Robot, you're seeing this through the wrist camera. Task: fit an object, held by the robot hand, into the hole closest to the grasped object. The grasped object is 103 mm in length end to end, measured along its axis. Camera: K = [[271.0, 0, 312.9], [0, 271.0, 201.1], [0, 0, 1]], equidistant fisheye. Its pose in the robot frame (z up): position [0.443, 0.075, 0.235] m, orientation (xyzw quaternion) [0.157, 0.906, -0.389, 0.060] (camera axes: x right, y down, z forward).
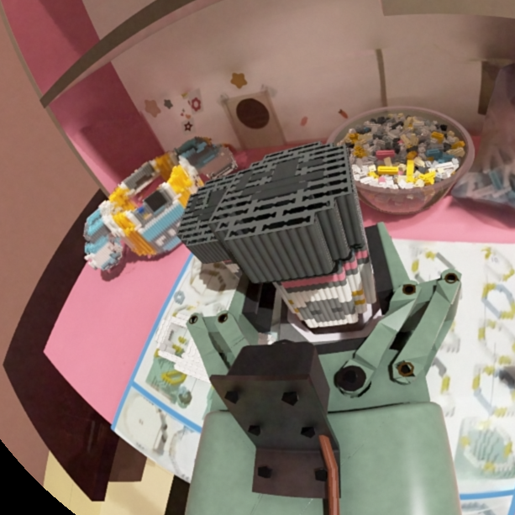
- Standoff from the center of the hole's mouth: 12.3 mm
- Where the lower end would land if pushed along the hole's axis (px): (336, 301)
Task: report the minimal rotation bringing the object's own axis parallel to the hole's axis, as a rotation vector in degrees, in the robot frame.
[-12, 0, 0]
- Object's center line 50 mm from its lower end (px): (314, 246)
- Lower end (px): (333, 295)
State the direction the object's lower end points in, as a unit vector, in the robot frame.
[0.00, 0.21, -0.98]
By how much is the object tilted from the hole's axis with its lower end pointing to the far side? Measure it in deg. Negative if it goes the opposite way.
-12
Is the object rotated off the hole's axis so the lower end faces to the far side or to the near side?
Near side
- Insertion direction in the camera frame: [0.23, 0.69, 0.69]
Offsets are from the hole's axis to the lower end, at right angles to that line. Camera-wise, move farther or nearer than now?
Farther
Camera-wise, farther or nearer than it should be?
Nearer
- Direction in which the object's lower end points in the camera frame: [0.28, 0.81, 0.52]
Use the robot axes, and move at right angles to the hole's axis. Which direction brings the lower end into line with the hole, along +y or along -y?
-y
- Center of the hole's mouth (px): (336, 297)
